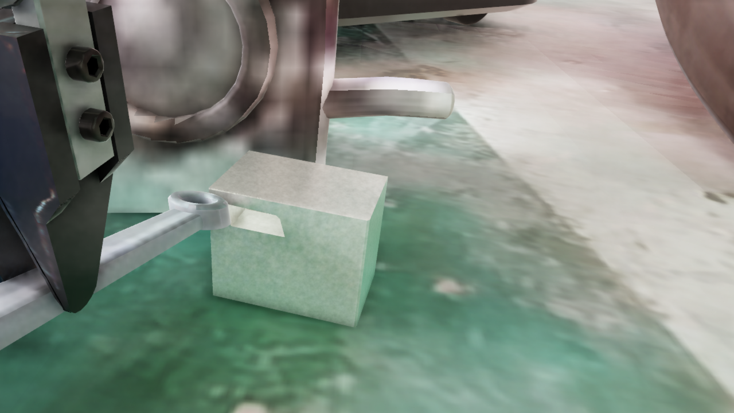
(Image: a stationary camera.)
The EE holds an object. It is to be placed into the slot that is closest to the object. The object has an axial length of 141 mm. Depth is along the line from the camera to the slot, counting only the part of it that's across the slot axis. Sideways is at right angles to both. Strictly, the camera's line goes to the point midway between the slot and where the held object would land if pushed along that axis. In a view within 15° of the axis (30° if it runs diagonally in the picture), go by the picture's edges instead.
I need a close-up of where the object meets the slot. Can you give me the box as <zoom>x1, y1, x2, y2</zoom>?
<zoom>30, 113, 330, 413</zoom>
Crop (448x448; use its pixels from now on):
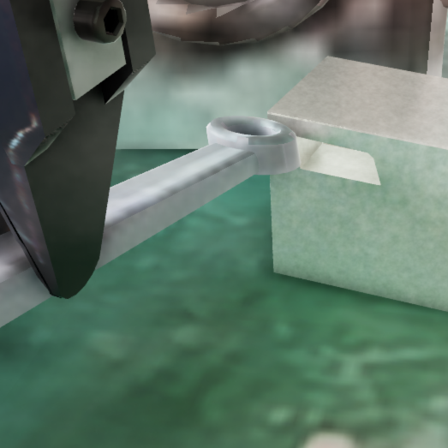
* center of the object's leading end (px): (272, 133)
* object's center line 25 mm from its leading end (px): (214, 161)
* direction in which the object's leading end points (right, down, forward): [0.18, -0.23, 0.96]
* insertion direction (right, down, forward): [0.21, -0.46, 0.87]
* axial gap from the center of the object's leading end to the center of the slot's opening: 2.1 mm
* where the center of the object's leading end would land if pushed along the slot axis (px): (276, 128)

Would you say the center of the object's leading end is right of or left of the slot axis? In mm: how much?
14.7 mm left

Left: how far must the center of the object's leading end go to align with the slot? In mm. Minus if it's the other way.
-14.7

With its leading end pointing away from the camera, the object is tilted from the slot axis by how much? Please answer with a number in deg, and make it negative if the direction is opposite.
12

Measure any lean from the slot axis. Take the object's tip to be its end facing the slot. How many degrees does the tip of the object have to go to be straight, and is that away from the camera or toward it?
12°, toward the camera

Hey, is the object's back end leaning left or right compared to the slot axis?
left
